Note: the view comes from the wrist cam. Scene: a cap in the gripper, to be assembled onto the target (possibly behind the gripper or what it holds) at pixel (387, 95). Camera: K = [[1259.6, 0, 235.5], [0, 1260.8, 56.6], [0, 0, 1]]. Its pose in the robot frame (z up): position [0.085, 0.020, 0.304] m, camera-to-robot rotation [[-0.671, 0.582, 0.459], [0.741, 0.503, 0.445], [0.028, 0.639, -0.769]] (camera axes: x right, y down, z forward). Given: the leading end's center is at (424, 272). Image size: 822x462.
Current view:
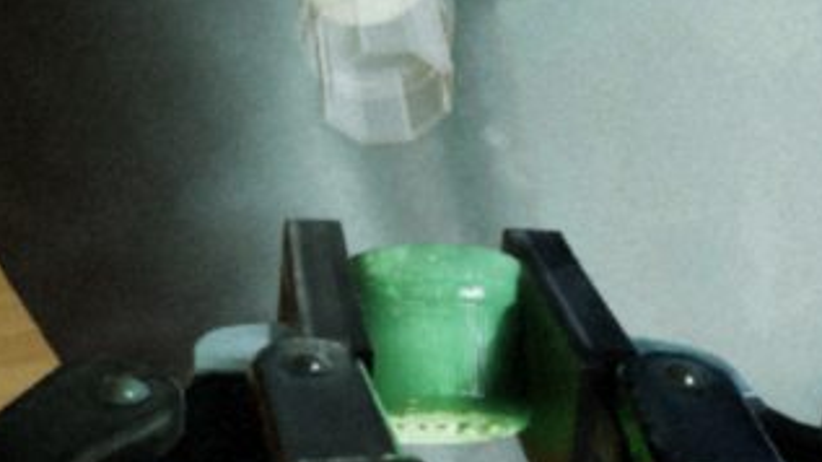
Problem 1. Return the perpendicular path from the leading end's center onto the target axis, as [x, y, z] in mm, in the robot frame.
[0.3, -0.5, 0.0]
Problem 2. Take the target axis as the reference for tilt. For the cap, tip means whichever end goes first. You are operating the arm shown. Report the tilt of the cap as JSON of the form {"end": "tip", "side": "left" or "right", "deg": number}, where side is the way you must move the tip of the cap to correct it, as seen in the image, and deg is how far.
{"end": "tip", "side": "left", "deg": 6.7}
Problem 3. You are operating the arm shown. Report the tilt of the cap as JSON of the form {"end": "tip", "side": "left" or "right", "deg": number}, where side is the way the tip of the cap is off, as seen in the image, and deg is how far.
{"end": "tip", "side": "right", "deg": 6.7}
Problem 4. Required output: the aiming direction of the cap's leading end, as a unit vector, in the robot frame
[-0.33, -0.25, -0.91]
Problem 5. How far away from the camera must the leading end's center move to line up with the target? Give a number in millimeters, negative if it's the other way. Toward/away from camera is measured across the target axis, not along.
0
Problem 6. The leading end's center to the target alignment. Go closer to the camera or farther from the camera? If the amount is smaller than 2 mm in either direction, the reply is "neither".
neither
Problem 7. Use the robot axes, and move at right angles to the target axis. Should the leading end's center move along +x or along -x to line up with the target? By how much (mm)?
0 mm
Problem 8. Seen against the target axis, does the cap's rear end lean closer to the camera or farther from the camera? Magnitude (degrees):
23.5° farther
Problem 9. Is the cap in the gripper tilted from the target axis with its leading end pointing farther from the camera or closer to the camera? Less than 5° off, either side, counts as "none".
closer
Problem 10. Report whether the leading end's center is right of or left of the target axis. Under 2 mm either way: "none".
none
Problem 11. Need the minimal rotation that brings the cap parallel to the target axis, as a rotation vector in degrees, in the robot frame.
[15, -19, 0]
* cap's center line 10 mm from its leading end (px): (428, 349)
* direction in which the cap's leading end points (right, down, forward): [0.01, -0.90, 0.44]
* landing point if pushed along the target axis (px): (391, 96)
